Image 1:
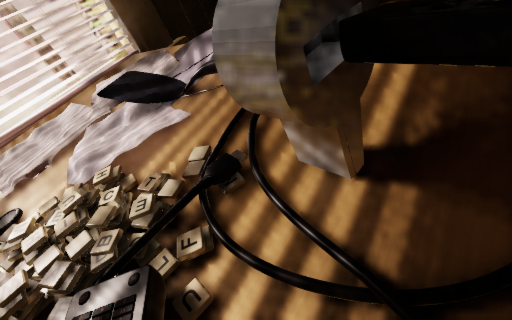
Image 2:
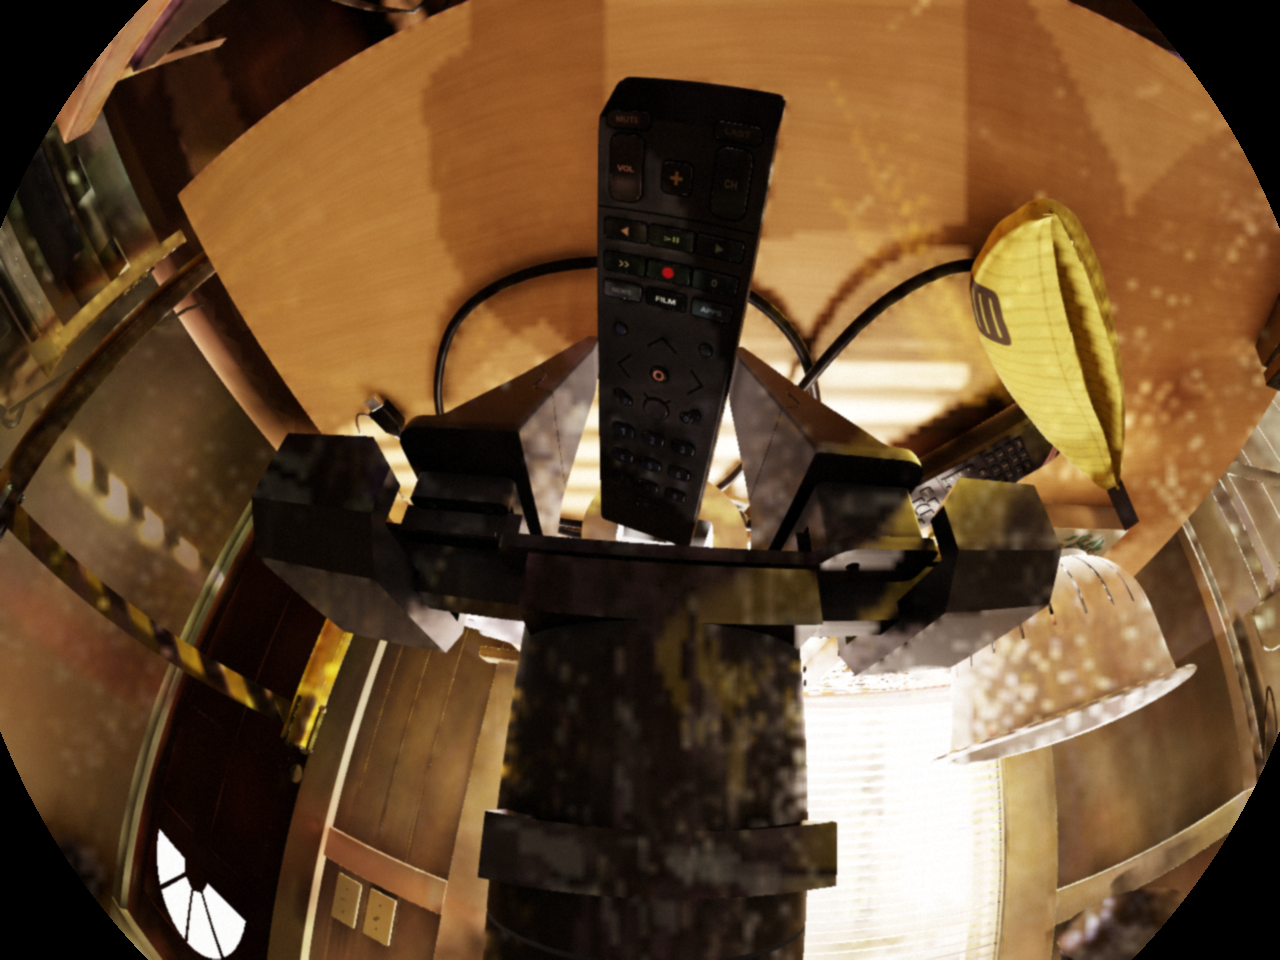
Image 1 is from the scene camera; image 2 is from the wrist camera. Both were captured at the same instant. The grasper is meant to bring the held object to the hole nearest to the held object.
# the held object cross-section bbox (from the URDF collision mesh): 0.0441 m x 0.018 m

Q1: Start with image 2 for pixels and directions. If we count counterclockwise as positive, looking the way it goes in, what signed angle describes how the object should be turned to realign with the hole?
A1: 12°

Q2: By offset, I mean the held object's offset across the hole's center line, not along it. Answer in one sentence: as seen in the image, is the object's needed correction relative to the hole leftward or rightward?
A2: Its needed correction is rightward.

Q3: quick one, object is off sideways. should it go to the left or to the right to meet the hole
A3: to the right

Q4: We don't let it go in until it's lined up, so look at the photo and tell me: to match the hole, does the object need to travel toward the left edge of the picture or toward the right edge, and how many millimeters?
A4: Toward the right edge, 8.6 mm

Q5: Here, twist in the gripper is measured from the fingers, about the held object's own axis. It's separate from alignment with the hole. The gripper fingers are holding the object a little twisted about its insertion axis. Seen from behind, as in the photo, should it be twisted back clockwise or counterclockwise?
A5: Counterclockwise

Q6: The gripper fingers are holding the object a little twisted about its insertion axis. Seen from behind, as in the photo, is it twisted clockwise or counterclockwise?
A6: Clockwise
